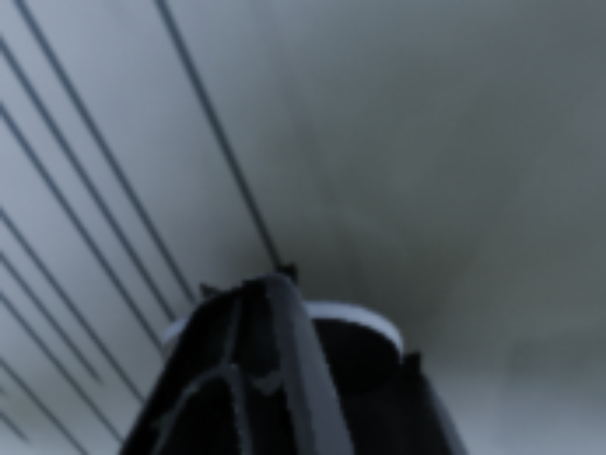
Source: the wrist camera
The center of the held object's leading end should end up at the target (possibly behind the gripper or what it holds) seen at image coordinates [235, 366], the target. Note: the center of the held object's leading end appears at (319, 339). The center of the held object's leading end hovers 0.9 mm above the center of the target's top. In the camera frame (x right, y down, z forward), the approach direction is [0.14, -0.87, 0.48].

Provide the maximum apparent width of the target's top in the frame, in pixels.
153 px
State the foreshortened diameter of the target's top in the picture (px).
73 px
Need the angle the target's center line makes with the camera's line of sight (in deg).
61°
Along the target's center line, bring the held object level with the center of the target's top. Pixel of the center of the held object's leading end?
(320, 333)
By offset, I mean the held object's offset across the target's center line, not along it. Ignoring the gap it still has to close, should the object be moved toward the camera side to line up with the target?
No
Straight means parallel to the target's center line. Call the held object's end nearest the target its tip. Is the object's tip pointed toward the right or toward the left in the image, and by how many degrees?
Toward the left, 6°
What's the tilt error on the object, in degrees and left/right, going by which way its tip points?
6° left
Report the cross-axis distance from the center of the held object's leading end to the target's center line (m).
0.0153 m
